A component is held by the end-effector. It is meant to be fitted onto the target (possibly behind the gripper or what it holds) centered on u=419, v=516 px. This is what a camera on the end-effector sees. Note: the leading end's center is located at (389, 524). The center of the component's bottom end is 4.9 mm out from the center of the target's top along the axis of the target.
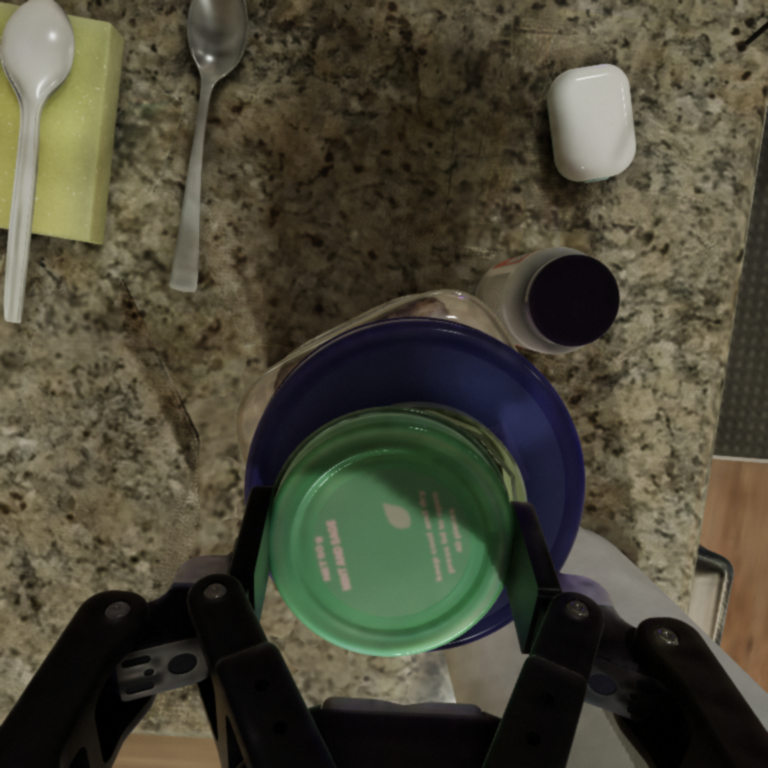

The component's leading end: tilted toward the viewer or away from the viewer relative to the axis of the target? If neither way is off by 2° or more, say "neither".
Toward

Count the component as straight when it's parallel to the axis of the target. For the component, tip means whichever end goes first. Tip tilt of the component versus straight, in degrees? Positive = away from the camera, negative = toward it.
-3°

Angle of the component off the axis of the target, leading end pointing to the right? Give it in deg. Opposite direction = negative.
1

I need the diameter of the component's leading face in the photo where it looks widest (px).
243 px

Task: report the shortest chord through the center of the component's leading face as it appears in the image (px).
228 px

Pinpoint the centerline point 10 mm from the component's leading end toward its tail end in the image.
(391, 538)

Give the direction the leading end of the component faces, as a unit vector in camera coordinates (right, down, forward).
[-0.03, -0.18, 0.98]

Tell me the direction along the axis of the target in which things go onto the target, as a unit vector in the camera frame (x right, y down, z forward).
[-0.04, -0.13, 0.99]

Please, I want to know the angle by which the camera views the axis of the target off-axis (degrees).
20°

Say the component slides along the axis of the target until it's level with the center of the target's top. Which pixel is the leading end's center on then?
(388, 518)

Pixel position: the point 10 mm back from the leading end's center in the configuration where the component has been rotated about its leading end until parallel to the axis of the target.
(391, 536)

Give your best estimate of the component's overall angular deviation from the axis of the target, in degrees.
3°
